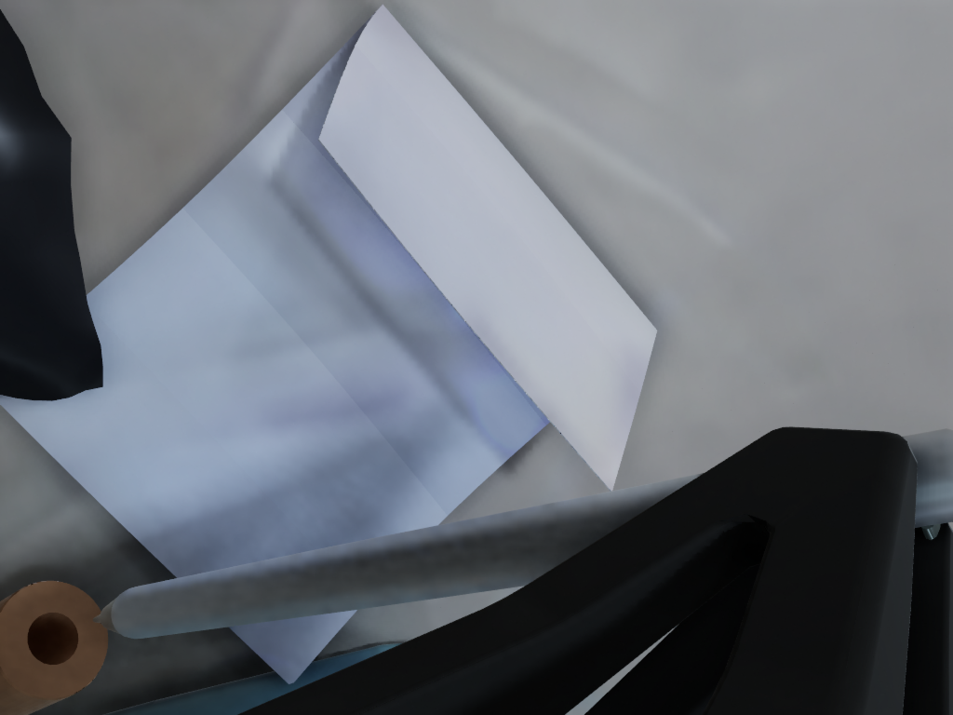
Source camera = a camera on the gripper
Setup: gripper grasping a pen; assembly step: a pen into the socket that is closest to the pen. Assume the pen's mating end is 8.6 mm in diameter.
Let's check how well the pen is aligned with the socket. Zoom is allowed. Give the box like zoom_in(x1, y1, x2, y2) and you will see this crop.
zoom_in(0, 465, 250, 715)
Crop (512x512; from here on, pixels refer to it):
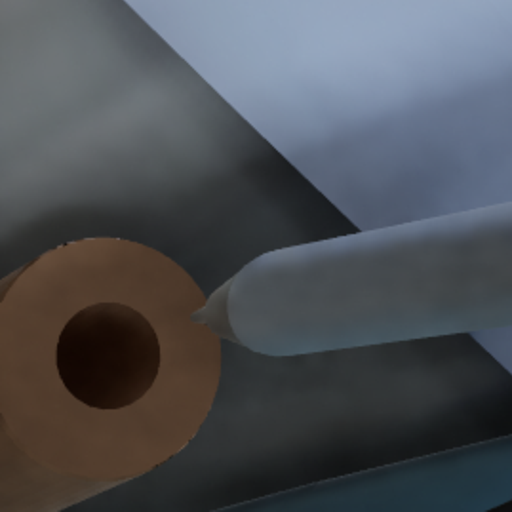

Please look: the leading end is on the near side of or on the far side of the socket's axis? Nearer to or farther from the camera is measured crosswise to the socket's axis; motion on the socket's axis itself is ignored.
Near side

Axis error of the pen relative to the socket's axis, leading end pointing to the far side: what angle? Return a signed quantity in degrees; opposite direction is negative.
-1.1

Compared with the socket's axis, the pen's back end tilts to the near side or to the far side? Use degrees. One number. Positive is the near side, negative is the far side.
-1.1

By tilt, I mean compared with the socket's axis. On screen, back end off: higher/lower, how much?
Lower, 10.1°

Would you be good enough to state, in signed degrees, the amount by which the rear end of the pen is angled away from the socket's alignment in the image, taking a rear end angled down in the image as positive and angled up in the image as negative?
+10.1°

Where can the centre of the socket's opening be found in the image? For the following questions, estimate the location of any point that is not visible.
[109, 355]

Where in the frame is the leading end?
[194, 317]

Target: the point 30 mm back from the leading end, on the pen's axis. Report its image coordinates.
[415, 280]

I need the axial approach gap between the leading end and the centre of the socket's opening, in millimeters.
30.8 mm

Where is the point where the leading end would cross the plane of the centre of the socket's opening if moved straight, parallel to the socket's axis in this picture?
[36, 399]
